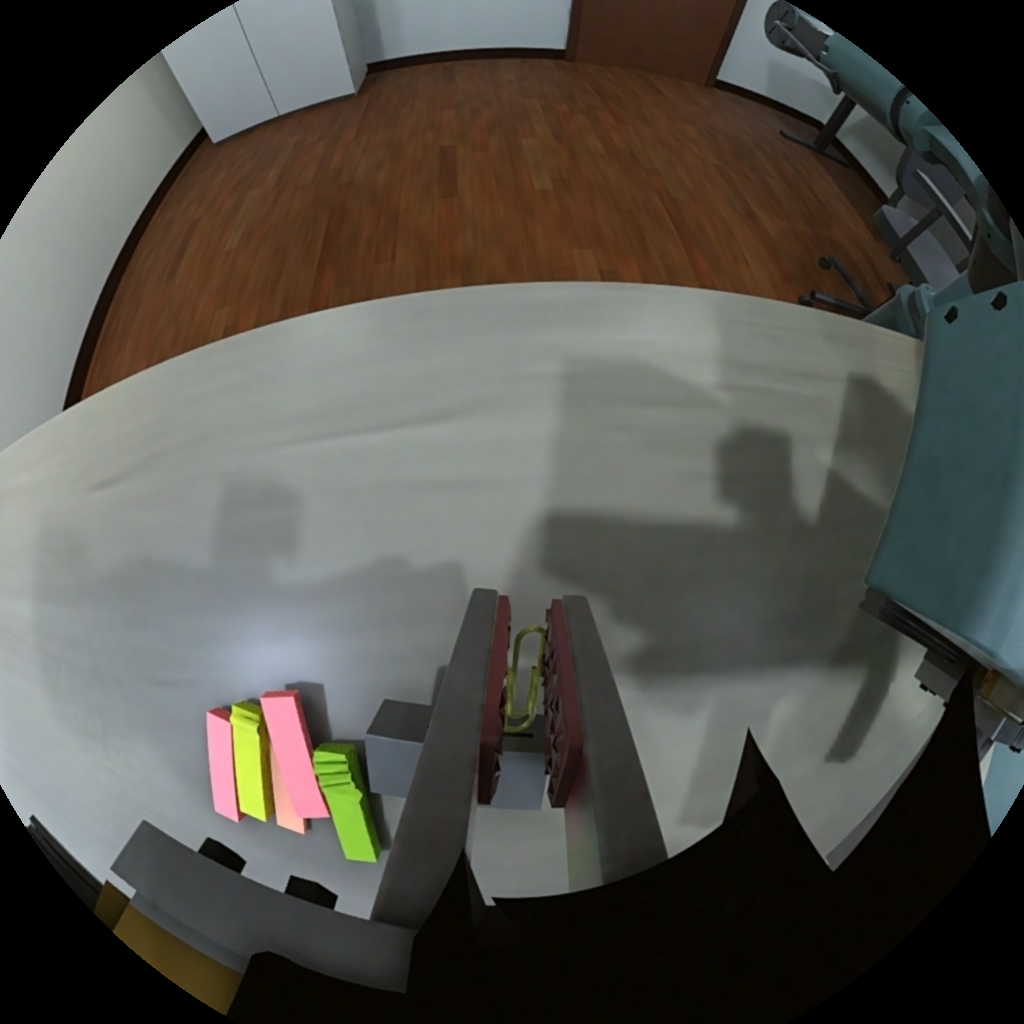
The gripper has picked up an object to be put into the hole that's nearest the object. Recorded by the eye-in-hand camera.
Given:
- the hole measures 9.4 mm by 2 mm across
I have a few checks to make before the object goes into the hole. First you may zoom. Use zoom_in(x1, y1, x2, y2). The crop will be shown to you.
zoom_in(410, 570, 610, 770)
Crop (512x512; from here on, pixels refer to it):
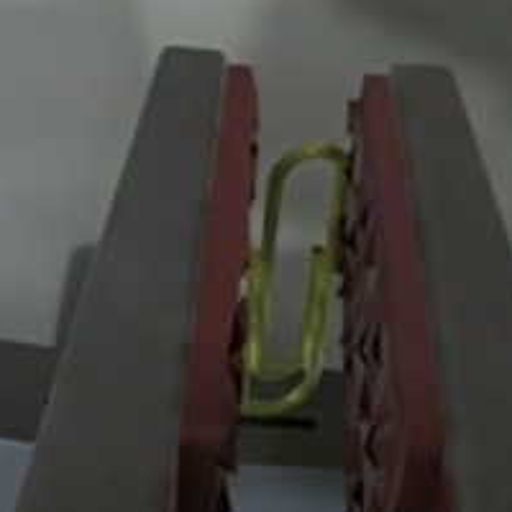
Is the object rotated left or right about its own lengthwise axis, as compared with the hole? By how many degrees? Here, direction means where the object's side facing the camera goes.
22° right
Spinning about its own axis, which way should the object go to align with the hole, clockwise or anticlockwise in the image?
It should go clockwise.
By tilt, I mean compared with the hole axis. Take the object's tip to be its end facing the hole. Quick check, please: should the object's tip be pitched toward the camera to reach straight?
Yes
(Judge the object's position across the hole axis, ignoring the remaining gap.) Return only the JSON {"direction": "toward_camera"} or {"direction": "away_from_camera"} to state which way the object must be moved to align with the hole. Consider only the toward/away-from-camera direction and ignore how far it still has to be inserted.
{"direction": "away_from_camera"}
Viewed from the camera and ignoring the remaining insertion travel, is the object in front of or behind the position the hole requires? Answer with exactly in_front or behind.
in_front
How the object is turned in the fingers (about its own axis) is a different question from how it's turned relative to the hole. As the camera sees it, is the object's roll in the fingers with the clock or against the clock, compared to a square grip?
against the clock
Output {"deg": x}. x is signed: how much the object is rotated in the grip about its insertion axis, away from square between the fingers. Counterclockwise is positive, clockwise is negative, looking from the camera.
{"deg": 23}
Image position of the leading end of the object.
(273, 411)
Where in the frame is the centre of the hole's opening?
(271, 421)
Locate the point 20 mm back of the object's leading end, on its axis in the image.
(291, 265)
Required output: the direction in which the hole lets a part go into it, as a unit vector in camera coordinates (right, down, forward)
[-0.08, 0.99, 0.08]
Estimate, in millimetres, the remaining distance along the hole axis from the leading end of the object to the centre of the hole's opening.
3 mm
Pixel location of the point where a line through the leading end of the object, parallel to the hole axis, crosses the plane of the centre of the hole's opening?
(271, 432)
